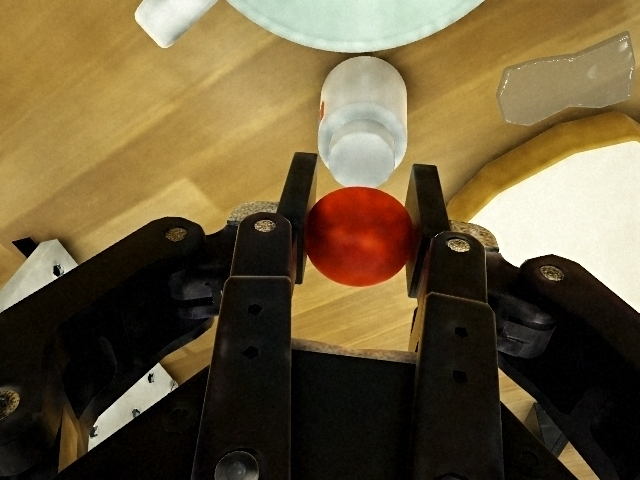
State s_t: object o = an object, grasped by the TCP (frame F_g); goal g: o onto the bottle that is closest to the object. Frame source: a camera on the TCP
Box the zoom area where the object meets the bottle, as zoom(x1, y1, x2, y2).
zoom(270, 100, 490, 320)
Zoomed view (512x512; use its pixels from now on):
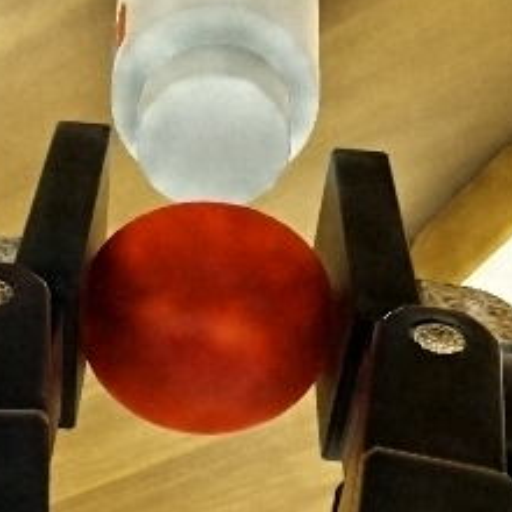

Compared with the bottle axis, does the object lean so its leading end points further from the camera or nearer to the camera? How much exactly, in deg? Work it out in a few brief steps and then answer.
If it were straight, the object would be seen about 39° from end-on
It's seen about 37° from end-on
Its back end leans 39 - 37 = 2° nearer to the camera, so its leading end points further from the camera
So: 2° further

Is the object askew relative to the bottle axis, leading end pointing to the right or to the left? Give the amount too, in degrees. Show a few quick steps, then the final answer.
Leading end at (206, 305)
10 mm back along its center line: (203, 359)
If it were straight, that would be at (204, 362)
The difference has a component of 1.2 px to the left
At about 8.95 px/mm, that's 1.2 / 8.95 = 0.1 mm
Its back end leans asin(0.1 / 10) = 1° that way, so its leading end points to the right
So: 1° right

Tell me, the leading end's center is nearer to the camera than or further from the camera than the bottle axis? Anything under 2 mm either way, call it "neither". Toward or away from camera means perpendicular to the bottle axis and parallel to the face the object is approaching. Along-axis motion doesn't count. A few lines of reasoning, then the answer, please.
Leading end at (206, 305), bottle at (212, 147)
Gap along the axis ≈ 31.7 mm
Pushed straight on, it lands at (210, 163)
Its miss has a component of 16.2 px further from the camera
Scale that way ≈ 6.14 px/mm
Offset = 16.2 / 6.14 = 2.6 mm
So: Further

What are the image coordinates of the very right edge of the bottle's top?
(292, 149)

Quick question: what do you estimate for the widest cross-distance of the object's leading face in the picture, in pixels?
251

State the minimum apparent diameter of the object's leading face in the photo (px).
200

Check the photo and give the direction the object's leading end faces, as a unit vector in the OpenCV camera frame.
[0.10, -0.61, 0.79]

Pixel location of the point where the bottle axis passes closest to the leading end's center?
(207, 288)
